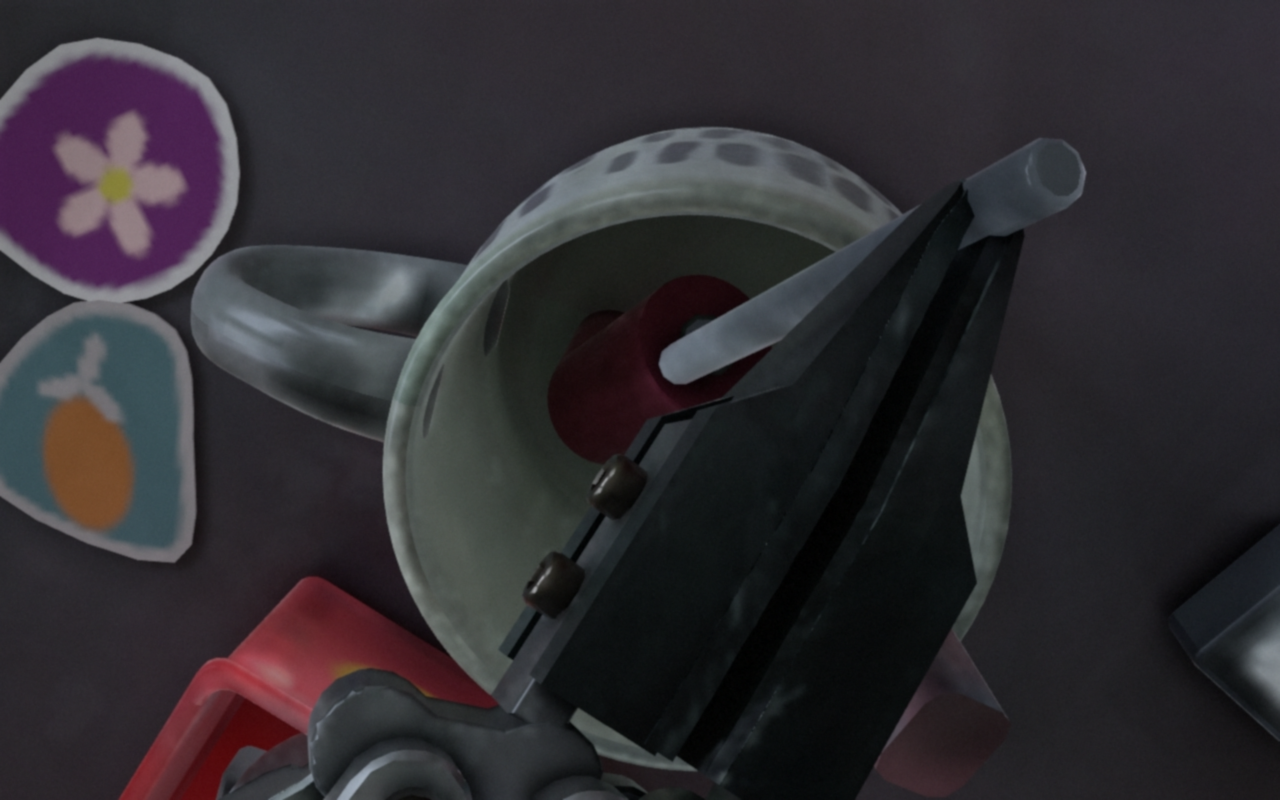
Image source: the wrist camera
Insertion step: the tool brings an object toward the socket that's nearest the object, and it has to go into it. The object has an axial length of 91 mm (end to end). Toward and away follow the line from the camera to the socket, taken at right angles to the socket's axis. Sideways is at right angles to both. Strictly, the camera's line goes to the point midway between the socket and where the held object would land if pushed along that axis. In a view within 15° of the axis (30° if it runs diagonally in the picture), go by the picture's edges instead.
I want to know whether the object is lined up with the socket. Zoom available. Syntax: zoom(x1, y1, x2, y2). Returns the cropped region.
zoom(570, 240, 780, 450)
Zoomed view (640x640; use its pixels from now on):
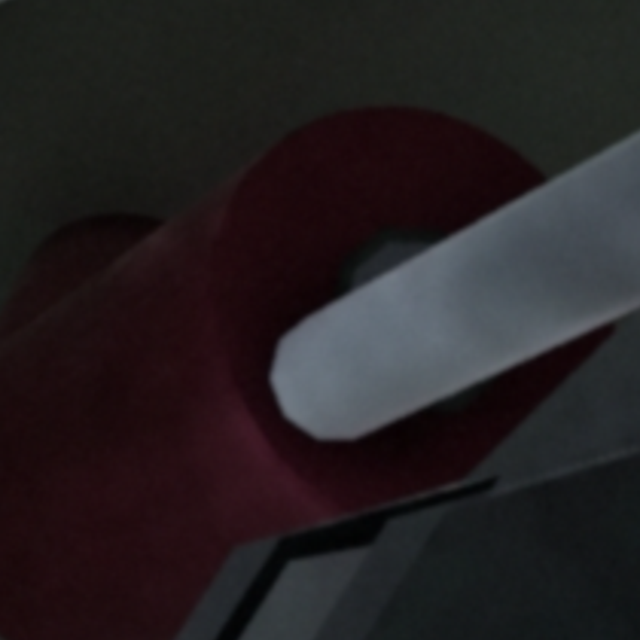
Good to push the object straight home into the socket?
No. Tilt the object's back end 5 deg further from the camera, pivoting on its leading end. Move the object 7.5 mm further from the camera. Then push it straight in.
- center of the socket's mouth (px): (421, 318)
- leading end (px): (325, 380)
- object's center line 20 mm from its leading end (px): (483, 300)
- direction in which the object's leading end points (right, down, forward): [-0.34, 0.16, 0.93]
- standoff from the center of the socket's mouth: 1.2 mm
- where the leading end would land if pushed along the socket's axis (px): (315, 386)
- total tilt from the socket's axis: 5 deg
